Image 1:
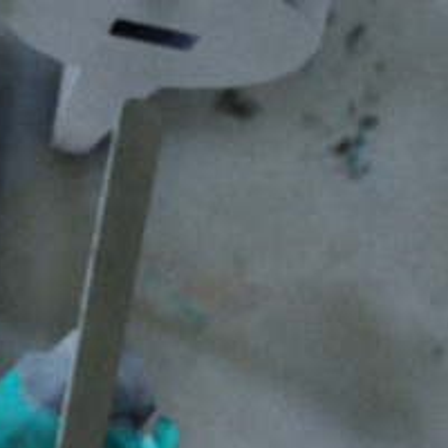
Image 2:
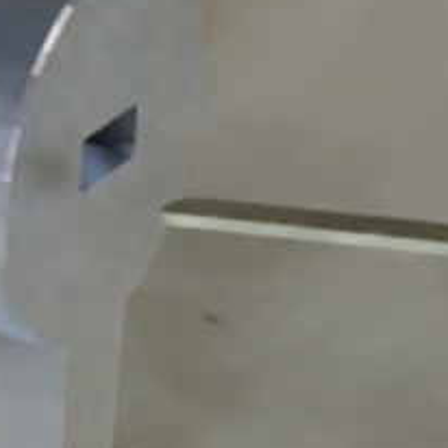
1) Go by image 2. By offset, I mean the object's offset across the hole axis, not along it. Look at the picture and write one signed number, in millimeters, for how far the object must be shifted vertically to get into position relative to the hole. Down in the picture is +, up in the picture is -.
-3.8 mm

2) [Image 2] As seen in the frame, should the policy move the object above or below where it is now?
Above

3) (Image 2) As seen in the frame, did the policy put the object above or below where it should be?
Below

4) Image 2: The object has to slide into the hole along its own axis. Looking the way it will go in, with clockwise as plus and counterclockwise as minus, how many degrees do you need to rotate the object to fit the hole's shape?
-8°

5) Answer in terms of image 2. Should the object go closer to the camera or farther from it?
Closer

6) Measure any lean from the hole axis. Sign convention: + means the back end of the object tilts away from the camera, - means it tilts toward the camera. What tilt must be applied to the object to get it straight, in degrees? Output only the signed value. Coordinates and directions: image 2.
+6

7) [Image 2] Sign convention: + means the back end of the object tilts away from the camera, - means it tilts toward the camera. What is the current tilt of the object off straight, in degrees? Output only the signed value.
-6

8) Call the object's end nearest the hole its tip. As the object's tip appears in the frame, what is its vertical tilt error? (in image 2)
Tip tilted down
